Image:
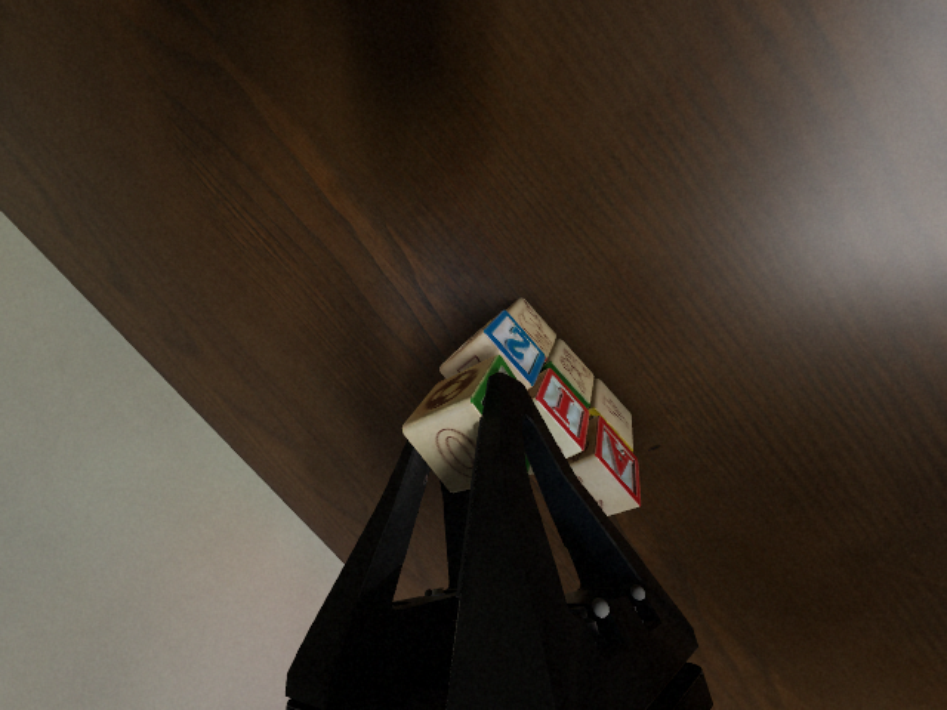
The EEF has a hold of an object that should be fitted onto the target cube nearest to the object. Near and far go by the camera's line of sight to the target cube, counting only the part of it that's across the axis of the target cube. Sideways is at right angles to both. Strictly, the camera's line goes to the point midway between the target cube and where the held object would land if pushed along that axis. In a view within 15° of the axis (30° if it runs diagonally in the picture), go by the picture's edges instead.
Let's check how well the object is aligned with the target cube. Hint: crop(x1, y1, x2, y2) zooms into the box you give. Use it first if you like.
crop(390, 300, 590, 500)
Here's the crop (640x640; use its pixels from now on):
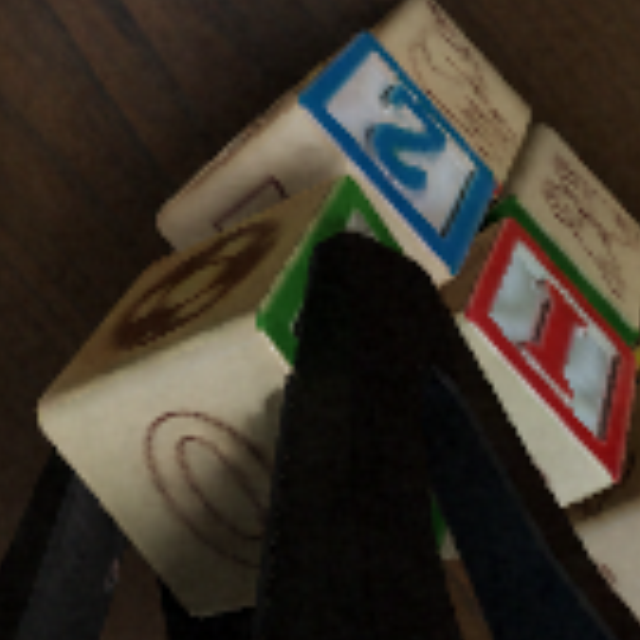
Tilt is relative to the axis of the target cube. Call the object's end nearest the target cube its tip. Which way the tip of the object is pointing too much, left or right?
It points too much to the left.
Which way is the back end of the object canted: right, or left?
It's canted right.
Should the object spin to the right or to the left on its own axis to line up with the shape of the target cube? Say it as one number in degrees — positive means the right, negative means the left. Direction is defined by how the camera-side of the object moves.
-10
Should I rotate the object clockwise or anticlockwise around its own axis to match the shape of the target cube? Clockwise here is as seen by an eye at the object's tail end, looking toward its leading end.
anticlockwise
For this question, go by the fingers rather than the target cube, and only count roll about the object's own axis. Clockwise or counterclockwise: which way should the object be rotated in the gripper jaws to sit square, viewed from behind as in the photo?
Counterclockwise
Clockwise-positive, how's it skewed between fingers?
+2°
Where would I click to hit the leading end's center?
x=314, y=315
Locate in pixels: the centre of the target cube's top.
x=294, y=249
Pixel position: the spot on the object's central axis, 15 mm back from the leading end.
x=273, y=394
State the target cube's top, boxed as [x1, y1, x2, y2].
[149, 98, 455, 381]
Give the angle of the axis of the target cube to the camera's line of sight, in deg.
36°
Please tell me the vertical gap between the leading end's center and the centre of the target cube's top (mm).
10.3 mm
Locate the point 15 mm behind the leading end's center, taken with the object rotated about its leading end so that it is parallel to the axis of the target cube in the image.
x=268, y=387
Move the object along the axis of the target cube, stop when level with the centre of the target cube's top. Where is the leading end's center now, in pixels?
x=341, y=274
